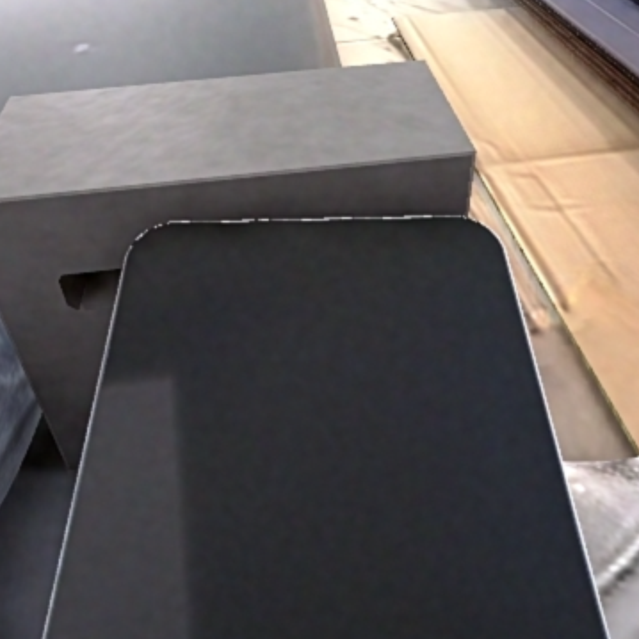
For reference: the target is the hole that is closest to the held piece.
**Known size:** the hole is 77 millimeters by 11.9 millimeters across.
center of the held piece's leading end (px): (313, 227)
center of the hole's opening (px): (237, 275)
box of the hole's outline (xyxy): [56, 237, 406, 312]
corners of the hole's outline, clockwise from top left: (56, 275), (406, 237), (404, 274), (69, 312)
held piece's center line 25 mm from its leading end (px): (316, 347)
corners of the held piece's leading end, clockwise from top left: (150, 218), (478, 211), (471, 235), (158, 241)
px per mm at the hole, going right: 4.5
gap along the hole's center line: 4.0 mm
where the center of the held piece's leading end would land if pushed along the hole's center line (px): (311, 214)

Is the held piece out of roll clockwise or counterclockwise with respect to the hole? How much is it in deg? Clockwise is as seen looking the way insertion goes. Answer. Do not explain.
0.2° clockwise

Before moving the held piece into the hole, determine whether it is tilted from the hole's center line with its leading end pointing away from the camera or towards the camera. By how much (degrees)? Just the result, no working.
13.9° towards

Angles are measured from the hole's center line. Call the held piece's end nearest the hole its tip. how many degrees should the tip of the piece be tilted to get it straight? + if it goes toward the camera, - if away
-13.9°

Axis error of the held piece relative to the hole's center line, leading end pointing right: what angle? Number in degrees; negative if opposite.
5.7

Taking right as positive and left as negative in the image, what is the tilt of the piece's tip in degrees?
5.7°

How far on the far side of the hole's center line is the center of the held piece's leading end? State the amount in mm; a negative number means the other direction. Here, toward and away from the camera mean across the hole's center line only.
-16.1

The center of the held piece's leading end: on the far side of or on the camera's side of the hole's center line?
camera's side
